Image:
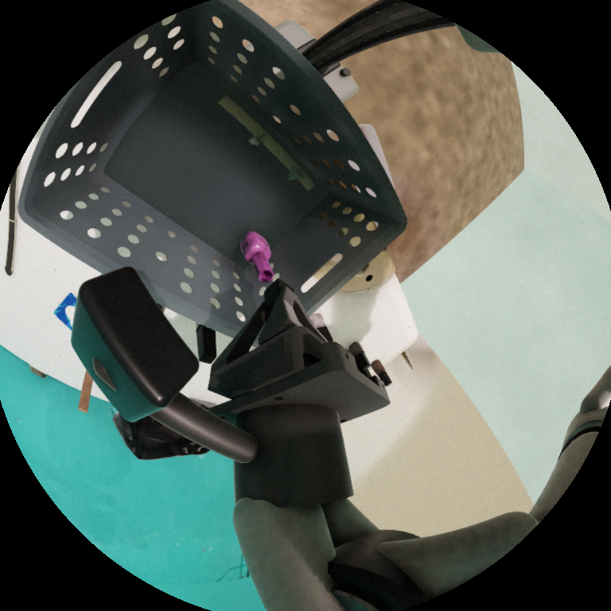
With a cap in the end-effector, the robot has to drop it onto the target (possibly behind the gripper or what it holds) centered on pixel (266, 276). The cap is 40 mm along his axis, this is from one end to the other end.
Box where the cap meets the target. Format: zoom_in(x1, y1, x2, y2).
zoom_in(230, 240, 330, 340)
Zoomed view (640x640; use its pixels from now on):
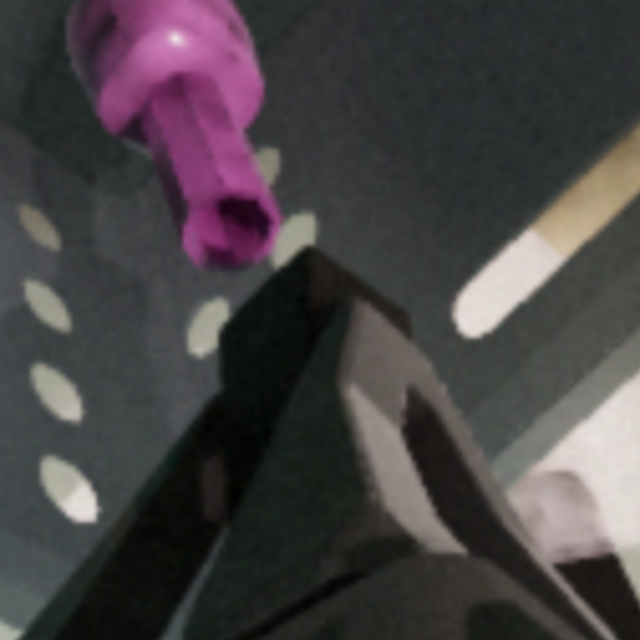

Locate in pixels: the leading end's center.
[314, 326]

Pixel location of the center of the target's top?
[232, 230]

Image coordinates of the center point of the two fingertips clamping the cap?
[316, 375]

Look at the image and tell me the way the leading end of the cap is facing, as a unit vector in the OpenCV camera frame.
[-0.11, -0.66, 0.75]

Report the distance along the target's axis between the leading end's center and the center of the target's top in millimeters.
20 mm

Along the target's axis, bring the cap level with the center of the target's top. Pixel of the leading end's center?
[279, 245]

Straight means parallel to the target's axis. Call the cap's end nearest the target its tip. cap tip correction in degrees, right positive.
-13

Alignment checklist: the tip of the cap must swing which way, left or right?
left

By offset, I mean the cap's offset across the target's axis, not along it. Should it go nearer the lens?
Yes

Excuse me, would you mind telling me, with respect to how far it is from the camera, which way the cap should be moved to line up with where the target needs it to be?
Nearer the camera

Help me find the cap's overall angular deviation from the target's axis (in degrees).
14
